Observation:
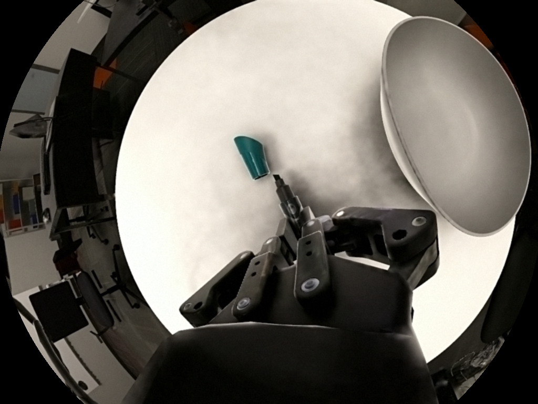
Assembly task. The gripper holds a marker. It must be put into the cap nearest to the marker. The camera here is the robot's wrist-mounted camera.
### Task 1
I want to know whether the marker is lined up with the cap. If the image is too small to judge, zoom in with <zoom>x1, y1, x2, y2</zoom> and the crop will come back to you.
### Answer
<zoom>220, 120, 320, 220</zoom>
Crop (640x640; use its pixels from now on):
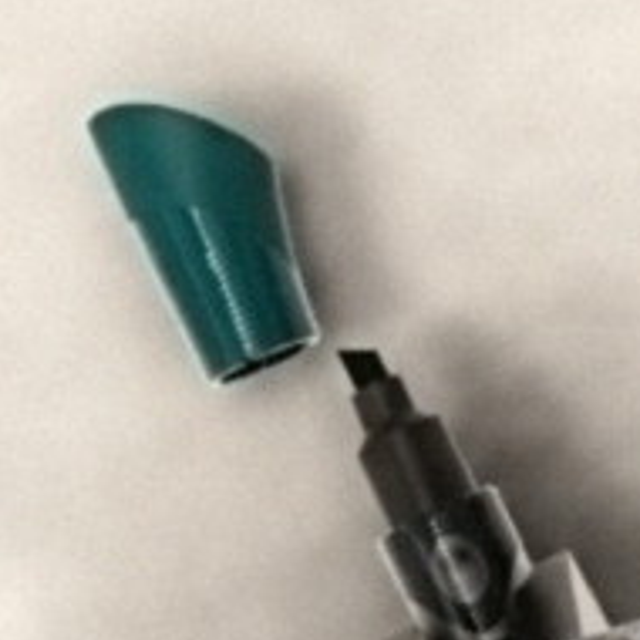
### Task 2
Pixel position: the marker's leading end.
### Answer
(348, 347)
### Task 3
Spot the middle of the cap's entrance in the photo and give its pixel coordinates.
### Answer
(265, 361)
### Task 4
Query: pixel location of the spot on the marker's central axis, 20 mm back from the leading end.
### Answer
(415, 486)
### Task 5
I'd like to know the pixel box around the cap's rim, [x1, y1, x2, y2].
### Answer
[218, 340, 311, 382]
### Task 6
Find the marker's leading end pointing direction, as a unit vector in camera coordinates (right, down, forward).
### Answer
[-0.42, -0.90, 0.08]
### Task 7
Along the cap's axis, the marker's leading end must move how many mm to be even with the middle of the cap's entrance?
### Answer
3 mm
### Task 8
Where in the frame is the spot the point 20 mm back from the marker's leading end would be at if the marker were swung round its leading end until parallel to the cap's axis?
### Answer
(410, 489)
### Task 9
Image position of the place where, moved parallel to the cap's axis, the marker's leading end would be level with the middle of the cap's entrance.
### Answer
(338, 324)
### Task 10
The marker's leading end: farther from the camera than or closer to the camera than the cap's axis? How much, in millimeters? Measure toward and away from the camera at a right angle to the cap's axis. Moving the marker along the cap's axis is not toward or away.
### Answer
Hard to tell from this view: probably between 11 mm closer and 5 mm farther. A closer look or another angle would help.
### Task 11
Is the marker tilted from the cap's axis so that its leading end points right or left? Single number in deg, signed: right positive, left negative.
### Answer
-2
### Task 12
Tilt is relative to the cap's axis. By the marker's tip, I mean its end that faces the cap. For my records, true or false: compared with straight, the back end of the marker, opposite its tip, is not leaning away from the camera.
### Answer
True
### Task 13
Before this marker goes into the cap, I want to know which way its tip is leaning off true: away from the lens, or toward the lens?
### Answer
Away from the lens
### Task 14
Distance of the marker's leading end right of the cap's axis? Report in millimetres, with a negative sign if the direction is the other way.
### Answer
11
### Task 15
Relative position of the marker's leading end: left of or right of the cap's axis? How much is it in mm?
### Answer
11 mm right
